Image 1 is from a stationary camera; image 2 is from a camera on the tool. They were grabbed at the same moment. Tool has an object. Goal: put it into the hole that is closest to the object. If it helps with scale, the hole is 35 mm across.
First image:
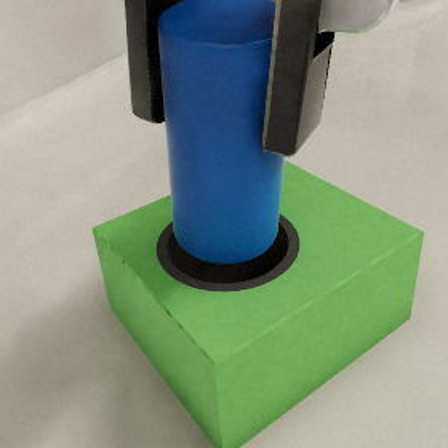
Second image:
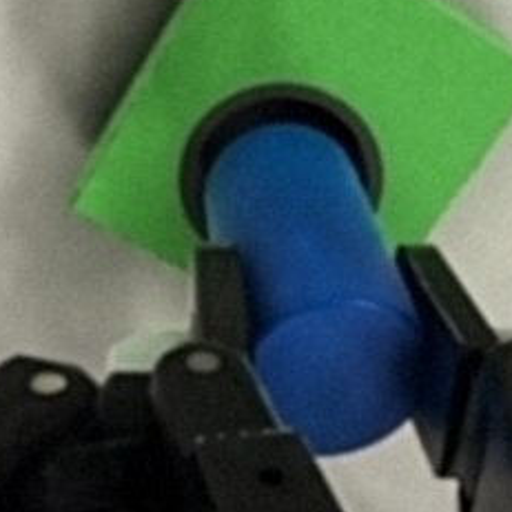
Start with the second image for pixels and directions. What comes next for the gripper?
Tilt the object's back end 6° left and 6° toward the camera, pivoting on its leading end. Then slide it straight in.
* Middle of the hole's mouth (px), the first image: (227, 241)
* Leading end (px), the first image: (225, 226)
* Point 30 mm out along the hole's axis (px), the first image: (220, 149)
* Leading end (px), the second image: (280, 191)
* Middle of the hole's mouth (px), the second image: (281, 181)
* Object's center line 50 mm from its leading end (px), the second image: (323, 341)
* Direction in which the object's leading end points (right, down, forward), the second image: [0.01, -0.43, 0.90]
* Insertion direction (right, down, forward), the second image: [0.12, -0.35, 0.93]
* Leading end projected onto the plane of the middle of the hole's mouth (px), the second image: (279, 181)
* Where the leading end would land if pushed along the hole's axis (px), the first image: (226, 241)
